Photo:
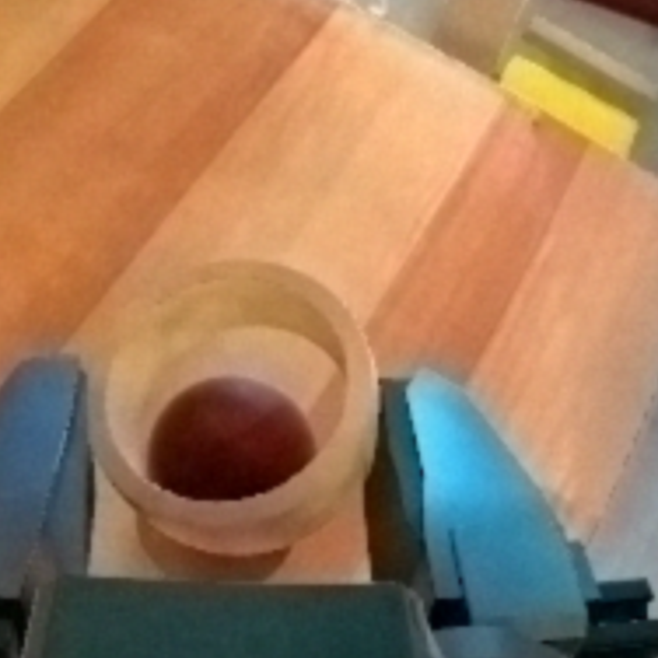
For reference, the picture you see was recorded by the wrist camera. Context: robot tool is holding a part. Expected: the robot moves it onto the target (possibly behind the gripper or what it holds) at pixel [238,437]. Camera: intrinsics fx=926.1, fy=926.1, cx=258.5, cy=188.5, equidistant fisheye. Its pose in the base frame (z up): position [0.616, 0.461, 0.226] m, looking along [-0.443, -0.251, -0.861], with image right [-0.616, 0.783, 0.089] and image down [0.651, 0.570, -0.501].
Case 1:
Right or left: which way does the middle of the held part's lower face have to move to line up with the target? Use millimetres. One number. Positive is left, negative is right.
0

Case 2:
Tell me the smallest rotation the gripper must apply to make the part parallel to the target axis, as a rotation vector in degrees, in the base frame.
[-16, -5, 0]

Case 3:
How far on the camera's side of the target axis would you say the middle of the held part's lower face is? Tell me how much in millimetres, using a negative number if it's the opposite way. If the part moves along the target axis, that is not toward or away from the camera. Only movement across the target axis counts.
+1

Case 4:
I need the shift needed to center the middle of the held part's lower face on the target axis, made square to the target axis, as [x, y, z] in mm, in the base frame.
[-0.3, -0.7, 0.0]

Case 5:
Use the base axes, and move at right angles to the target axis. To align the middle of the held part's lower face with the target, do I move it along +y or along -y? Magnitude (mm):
1 mm -y

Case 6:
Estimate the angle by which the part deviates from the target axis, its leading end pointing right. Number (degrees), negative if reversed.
+17

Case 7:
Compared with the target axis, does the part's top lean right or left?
left

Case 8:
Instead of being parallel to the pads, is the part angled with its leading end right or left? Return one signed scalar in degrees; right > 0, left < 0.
+13
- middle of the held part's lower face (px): (245, 425)
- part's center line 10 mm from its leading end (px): (231, 399)
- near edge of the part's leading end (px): (207, 552)
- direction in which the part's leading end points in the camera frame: [0.18, 0.58, 0.79]
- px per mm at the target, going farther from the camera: 5.9
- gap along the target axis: 10 mm
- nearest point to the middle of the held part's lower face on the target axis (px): (243, 420)
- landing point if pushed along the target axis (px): (240, 441)
